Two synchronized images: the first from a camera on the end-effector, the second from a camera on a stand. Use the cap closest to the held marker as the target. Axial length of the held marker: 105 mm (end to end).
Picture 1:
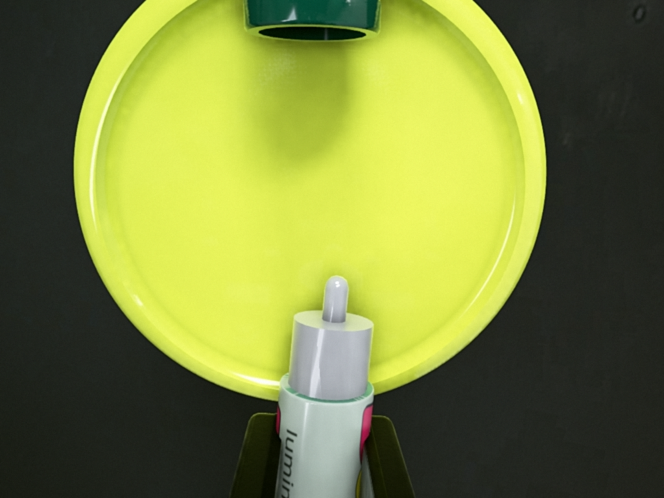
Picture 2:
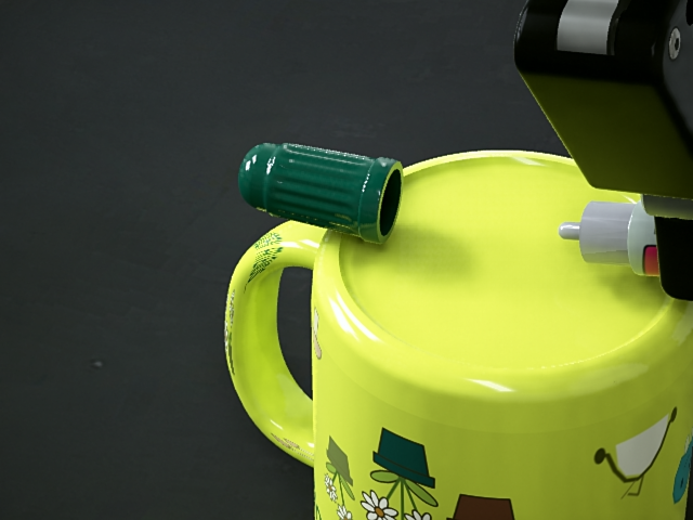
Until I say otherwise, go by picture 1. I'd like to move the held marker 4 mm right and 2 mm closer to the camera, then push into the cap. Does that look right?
No. That move goes the wrong way. Swing the held marker's rear end 4° right and 14° farther from the camera, pivoting on its leading end. Shift the held marker 4 mm left and 2 mm closer to the camera. Then guide it straight in.
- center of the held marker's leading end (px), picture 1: (337, 275)
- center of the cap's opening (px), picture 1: (312, 34)
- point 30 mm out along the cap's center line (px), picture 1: (311, 240)
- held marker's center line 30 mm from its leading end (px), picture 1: (322, 446)
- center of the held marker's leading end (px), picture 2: (558, 230)
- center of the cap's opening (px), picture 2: (390, 202)
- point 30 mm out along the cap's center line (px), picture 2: (523, 230)
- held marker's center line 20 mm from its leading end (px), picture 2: (646, 235)
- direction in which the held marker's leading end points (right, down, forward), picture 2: [-0.89, -0.06, 0.45]
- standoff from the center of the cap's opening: 37 mm
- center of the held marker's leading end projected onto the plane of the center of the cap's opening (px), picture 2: (396, 197)
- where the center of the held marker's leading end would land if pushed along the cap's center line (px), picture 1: (343, 36)
